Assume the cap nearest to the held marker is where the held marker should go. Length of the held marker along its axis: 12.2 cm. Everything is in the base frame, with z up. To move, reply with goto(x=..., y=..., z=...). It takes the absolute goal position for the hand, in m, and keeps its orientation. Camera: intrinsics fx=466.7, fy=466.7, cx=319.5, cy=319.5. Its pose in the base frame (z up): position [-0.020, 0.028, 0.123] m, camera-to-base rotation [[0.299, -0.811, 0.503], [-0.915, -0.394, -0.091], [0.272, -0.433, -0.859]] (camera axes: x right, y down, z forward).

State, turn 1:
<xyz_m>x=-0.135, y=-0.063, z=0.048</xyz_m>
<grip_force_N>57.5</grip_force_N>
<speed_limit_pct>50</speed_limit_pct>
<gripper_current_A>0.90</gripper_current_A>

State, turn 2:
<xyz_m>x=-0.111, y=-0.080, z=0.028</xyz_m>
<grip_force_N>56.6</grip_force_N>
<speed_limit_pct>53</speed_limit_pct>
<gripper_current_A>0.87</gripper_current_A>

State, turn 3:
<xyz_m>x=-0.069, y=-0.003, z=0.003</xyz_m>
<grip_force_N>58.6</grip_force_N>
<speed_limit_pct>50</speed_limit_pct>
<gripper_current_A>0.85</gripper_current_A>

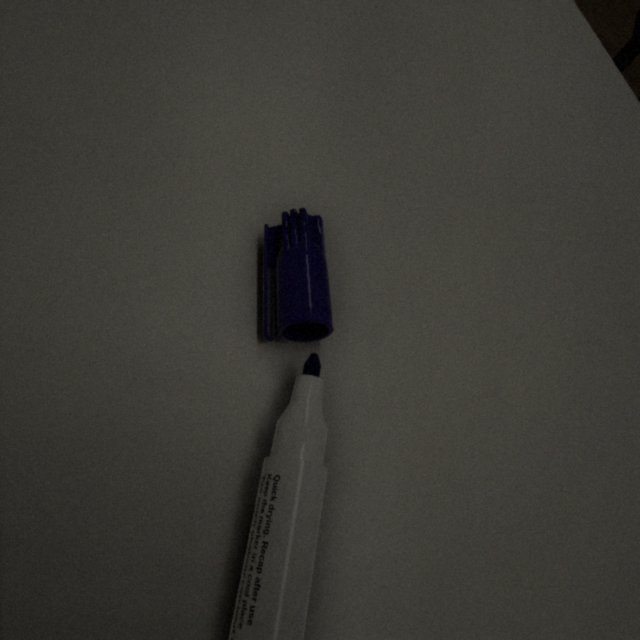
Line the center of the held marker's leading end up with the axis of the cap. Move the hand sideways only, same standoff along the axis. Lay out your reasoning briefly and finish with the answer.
Now at x=-0.069, y=-0.003, z=0.003
Move by x=0.000, y=0.000, z=-0.006
x: -0.069 + 0.000 = -0.069
y: -0.003 + 0.000 = -0.003
z: 0.003 - 0.006 = -0.003
Answer: goto(x=-0.069, y=-0.003, z=-0.003)
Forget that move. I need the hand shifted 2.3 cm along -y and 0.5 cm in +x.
goto(x=-0.064, y=-0.026, z=0.003)
